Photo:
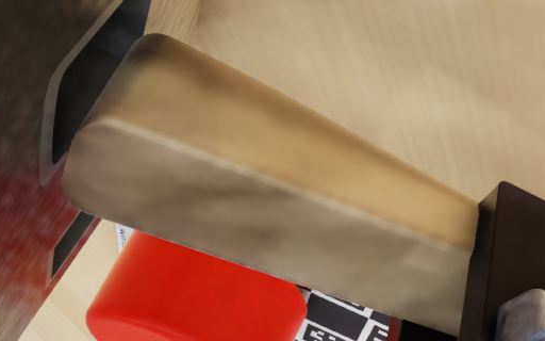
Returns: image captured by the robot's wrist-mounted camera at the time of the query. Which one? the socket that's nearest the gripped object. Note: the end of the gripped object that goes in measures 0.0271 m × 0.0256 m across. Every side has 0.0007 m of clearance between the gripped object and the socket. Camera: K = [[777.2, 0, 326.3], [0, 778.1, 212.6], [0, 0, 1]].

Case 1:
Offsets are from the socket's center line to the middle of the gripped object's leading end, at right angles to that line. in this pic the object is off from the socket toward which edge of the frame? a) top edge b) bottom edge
b

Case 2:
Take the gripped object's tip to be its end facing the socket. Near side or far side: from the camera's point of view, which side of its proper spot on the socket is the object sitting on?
Far side

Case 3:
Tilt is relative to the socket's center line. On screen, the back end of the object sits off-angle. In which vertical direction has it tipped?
Up

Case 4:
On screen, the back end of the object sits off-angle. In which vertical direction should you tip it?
Down

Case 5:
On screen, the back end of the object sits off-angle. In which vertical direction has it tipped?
Up

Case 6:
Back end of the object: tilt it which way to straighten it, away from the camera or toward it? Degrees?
Toward the camera, 3°

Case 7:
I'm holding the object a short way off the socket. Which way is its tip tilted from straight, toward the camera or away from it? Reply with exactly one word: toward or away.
toward

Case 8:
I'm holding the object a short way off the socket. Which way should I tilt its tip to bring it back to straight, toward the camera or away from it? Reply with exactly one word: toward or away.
away
